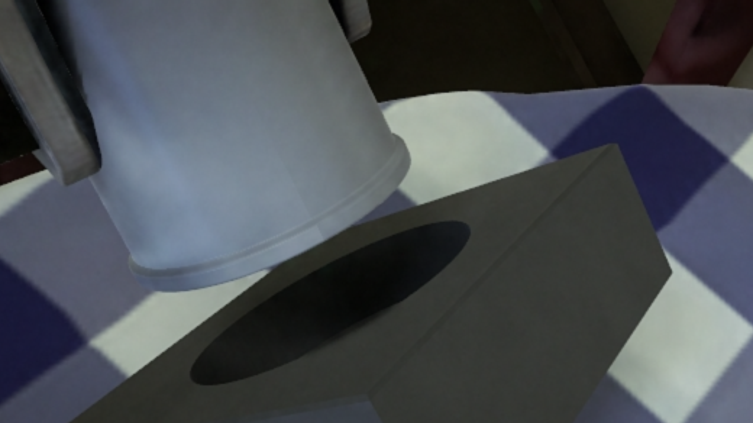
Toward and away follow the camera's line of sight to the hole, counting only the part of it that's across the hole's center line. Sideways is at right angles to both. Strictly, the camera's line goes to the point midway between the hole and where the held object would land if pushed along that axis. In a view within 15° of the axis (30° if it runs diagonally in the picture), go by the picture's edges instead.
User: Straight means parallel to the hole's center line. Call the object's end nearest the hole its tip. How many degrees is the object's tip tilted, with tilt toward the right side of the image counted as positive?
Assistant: -3°

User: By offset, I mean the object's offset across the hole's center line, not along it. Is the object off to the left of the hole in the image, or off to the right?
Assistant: It's off to the left.

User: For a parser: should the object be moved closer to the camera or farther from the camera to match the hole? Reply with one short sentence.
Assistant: It should be moved closer to the camera.

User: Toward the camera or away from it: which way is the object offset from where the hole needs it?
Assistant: Away

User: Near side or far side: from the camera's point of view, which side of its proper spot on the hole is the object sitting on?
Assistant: Far side

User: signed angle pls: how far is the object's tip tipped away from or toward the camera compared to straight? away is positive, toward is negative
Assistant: +9°

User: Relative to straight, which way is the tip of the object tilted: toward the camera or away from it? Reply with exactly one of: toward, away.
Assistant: away
